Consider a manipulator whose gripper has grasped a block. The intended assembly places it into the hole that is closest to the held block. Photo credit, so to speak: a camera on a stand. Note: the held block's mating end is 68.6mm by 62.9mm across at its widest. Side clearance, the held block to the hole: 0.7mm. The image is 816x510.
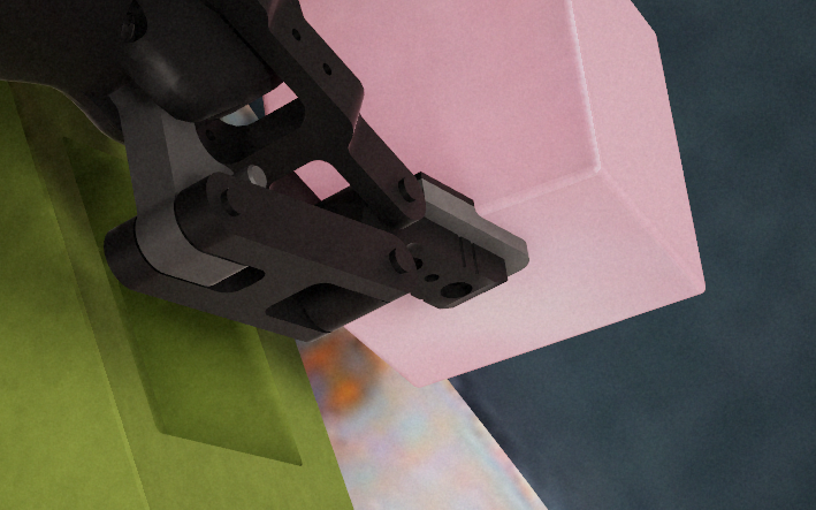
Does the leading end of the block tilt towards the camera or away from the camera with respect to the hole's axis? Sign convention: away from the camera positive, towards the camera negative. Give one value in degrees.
-1

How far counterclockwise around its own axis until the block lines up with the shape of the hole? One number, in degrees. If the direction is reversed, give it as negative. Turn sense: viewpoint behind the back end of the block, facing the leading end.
12

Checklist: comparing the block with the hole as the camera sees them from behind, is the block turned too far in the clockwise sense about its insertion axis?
Yes

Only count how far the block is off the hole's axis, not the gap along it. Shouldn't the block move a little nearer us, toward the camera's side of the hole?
Yes

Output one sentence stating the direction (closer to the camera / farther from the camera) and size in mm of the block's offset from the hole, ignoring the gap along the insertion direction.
The block is 6 mm farther from the camera.

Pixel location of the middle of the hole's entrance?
(185, 305)

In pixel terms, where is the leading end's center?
(333, 200)

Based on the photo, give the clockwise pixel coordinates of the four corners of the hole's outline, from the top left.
(61, 135), (210, 194), (303, 466), (157, 432)

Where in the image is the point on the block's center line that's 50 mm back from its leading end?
(543, 123)

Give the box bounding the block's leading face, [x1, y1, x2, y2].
[247, 3, 416, 391]

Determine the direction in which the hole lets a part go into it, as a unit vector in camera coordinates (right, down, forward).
[-0.84, 0.44, 0.32]

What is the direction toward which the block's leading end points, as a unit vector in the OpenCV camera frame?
[-0.90, 0.32, 0.31]

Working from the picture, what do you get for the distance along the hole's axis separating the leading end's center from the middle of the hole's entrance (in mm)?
40 mm
